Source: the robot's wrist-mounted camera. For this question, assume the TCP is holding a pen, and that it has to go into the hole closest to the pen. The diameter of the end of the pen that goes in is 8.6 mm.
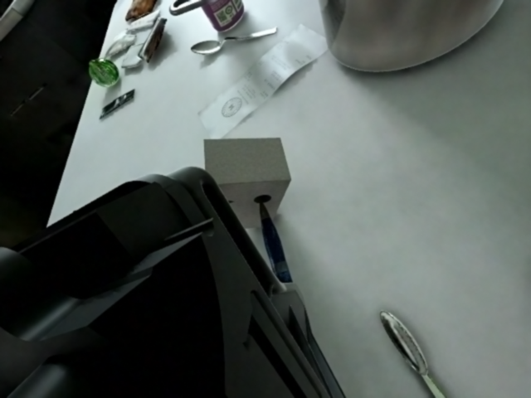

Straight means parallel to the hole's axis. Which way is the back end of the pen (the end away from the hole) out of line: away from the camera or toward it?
Away from the camera
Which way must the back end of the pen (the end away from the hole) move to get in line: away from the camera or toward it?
Toward it
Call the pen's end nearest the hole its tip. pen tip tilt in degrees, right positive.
-6
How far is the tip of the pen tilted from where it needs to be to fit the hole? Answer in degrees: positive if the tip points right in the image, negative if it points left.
-6°
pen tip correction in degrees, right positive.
6
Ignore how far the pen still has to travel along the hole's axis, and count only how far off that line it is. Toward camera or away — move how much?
3.7 mm toward the camera.
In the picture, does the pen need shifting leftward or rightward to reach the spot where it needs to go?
It needs shifting rightward.
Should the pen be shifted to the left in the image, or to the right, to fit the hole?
It should be shifted to the right.
